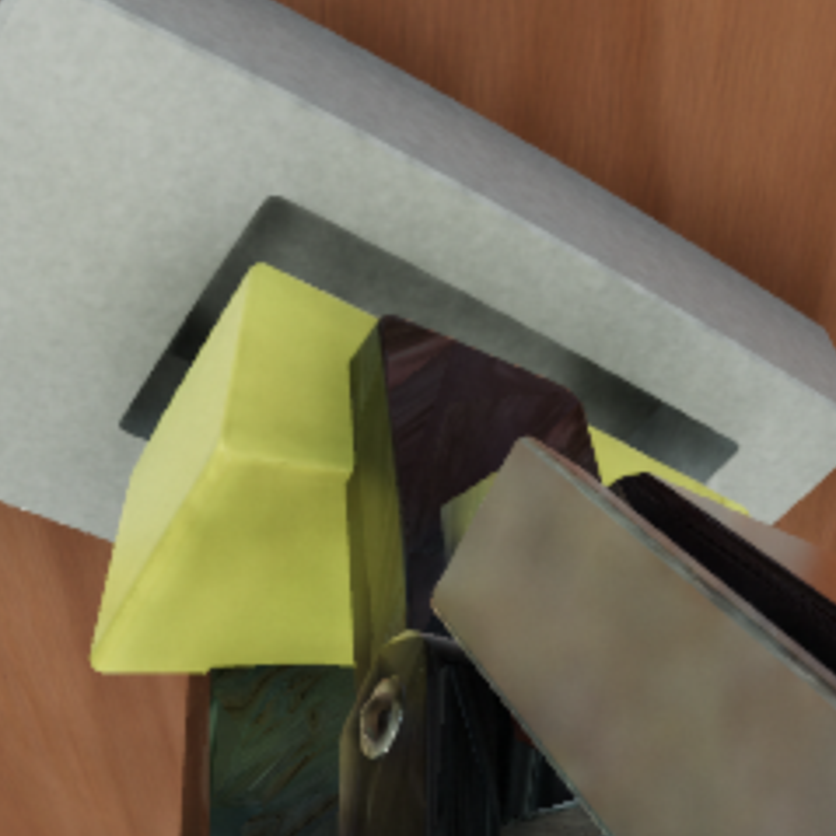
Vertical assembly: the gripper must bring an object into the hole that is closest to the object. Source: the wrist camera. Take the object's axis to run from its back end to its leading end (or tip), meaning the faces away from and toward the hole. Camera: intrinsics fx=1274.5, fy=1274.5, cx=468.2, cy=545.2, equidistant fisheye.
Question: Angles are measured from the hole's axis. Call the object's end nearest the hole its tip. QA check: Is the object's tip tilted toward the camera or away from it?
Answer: The tip is tilted 3° away from the camera.
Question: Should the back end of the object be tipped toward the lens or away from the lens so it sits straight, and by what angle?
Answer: Away from the lens, 3°
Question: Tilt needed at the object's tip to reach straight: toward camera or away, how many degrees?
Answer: Toward, 3°
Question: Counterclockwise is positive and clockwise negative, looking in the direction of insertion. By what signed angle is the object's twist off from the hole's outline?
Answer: +3°
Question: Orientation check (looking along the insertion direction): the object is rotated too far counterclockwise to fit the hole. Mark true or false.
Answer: True
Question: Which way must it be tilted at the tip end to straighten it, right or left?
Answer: left
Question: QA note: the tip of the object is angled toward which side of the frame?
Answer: Right
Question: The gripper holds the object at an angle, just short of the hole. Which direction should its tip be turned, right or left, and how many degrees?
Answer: Left, 5 degrees
